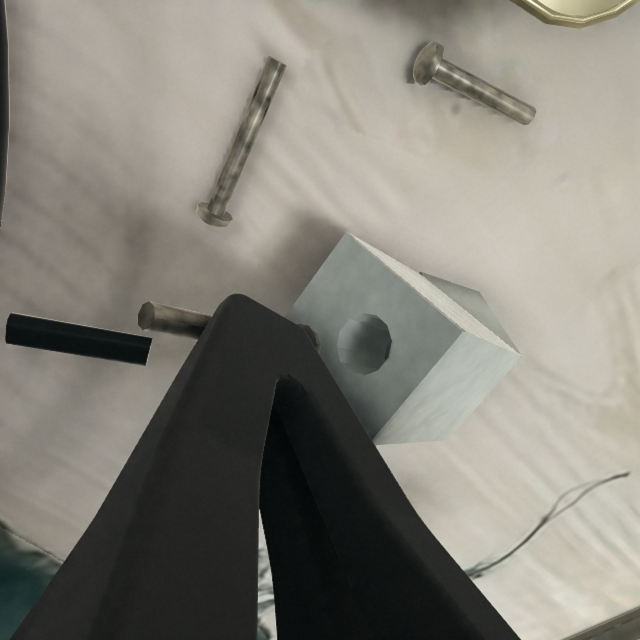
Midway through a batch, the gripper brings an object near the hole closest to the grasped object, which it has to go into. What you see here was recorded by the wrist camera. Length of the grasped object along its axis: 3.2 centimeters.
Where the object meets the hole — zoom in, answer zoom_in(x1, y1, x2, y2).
zoom_in(170, 210, 470, 510)
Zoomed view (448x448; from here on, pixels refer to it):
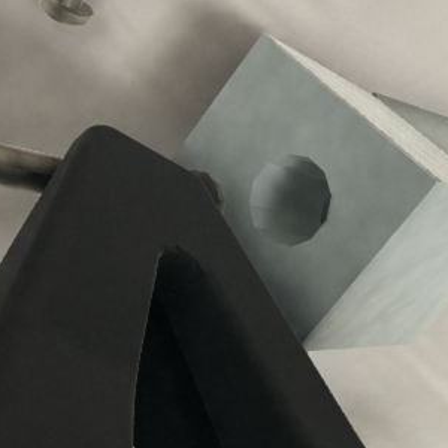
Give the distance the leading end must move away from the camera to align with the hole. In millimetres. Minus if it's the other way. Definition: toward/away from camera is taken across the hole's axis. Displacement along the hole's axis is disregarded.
-8
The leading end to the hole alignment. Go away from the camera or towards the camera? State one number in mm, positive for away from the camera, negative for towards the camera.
-8
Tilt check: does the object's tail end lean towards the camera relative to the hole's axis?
no
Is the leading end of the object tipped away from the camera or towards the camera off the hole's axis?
towards
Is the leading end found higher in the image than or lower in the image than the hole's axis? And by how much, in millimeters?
lower, 3 mm
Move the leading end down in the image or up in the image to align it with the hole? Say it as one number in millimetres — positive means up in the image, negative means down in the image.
3
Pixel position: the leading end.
(206, 205)
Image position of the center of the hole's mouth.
(288, 200)
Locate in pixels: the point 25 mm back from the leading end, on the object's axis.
(34, 171)
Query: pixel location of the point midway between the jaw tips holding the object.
(130, 183)
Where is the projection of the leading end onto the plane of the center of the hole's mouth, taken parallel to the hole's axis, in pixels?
(225, 210)
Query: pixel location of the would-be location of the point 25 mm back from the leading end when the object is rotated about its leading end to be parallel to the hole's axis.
(46, 172)
